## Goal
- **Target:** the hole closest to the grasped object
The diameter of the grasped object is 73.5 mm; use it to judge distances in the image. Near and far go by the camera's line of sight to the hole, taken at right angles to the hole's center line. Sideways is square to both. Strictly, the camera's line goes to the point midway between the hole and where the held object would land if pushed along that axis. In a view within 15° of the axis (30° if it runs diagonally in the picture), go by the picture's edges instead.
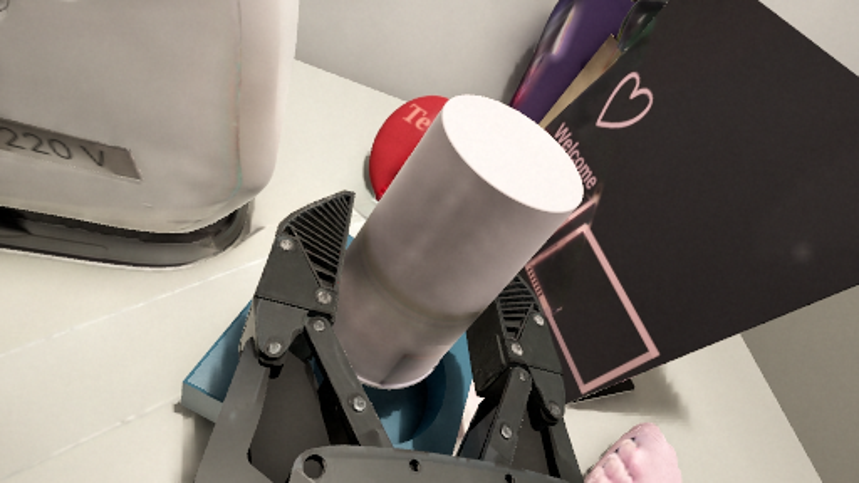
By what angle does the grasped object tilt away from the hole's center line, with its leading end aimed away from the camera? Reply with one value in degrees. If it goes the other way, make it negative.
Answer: -1.5
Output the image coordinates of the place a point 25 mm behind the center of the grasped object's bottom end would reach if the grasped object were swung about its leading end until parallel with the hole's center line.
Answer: [400, 296]
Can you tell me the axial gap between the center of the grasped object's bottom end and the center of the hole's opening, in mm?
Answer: 18.5
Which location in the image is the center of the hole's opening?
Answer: [383, 367]
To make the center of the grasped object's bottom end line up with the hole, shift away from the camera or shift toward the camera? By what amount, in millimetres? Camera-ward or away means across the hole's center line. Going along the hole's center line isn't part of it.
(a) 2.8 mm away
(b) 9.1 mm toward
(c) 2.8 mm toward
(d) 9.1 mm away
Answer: b
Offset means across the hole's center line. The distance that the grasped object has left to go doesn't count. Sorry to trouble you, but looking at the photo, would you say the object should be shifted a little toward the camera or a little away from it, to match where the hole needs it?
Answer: toward
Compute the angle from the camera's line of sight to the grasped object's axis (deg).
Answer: 35.4
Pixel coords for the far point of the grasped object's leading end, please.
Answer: [417, 281]
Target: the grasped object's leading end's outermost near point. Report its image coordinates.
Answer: [334, 368]
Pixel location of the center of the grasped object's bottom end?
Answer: [381, 319]
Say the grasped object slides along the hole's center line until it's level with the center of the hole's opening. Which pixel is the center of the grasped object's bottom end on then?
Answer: [369, 334]
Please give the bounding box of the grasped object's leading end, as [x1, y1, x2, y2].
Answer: [312, 261, 443, 390]
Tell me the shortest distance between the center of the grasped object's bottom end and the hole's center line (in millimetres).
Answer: 19.9
